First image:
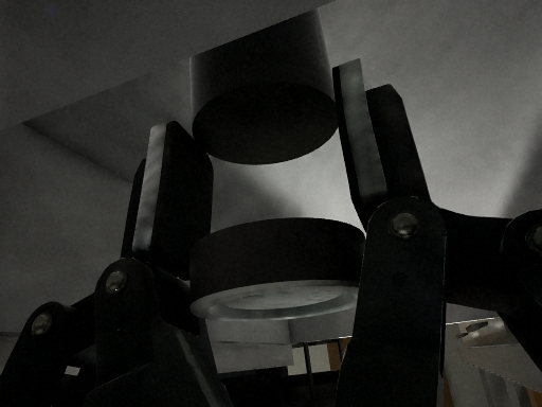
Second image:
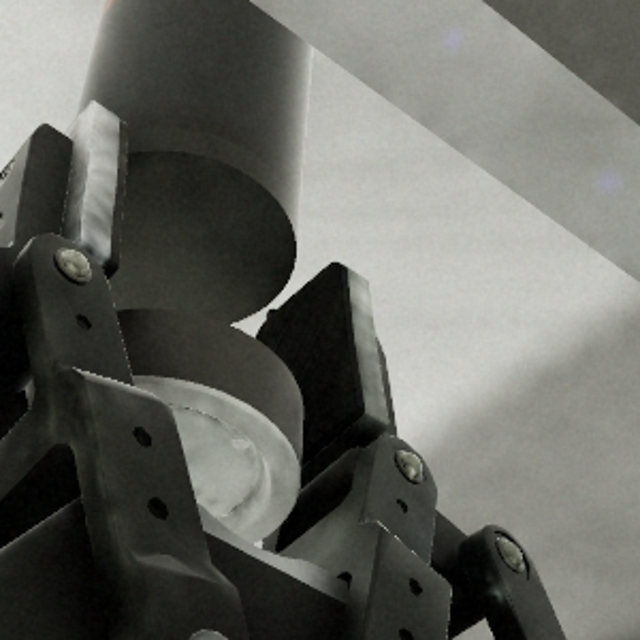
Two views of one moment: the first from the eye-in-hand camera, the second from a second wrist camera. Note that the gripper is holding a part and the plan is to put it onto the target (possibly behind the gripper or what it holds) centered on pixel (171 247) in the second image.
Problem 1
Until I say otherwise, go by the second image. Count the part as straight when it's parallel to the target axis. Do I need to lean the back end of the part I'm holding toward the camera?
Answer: No.

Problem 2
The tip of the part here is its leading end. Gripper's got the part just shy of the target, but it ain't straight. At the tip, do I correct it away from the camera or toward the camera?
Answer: Toward

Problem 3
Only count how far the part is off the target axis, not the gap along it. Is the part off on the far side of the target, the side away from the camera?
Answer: No

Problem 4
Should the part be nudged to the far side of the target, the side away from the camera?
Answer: Yes

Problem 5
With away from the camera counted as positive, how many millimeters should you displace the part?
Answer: 3 mm

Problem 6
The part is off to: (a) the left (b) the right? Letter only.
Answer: b

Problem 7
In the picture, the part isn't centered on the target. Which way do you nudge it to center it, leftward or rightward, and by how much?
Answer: Leftward, 2 mm

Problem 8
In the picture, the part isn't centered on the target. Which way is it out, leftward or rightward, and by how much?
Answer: Rightward, 2 mm
